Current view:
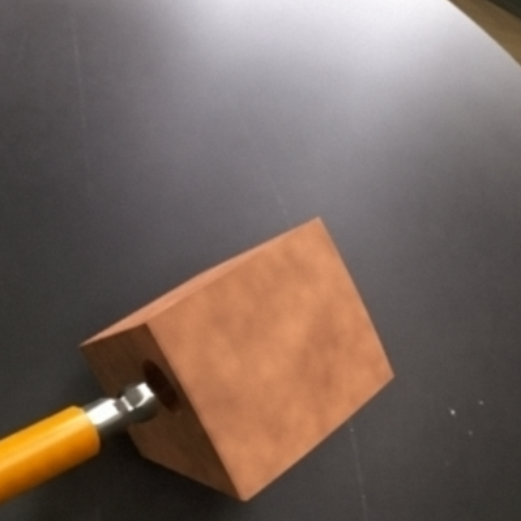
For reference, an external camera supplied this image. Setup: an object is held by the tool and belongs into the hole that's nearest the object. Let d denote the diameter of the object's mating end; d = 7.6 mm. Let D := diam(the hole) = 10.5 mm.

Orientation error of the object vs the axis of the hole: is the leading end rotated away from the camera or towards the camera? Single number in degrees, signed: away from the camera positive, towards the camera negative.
+14

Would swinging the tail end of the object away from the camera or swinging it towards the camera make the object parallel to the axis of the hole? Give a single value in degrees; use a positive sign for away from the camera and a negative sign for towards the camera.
+14

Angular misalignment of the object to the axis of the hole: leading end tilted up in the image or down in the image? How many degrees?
down, 5°

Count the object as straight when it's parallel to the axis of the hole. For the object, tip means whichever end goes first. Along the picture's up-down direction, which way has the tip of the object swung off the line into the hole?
Downward

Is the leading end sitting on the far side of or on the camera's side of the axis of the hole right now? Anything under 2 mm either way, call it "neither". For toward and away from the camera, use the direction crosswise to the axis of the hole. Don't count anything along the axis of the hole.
camera's side

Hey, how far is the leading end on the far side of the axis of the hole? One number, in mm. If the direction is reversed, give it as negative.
-4
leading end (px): (150, 396)
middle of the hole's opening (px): (161, 387)
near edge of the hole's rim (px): (169, 381)
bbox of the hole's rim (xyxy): [142, 358, 180, 415]
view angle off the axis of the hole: 73°
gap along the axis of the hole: 3 mm
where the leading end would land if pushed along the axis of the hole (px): (168, 385)
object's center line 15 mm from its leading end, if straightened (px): (65, 450)
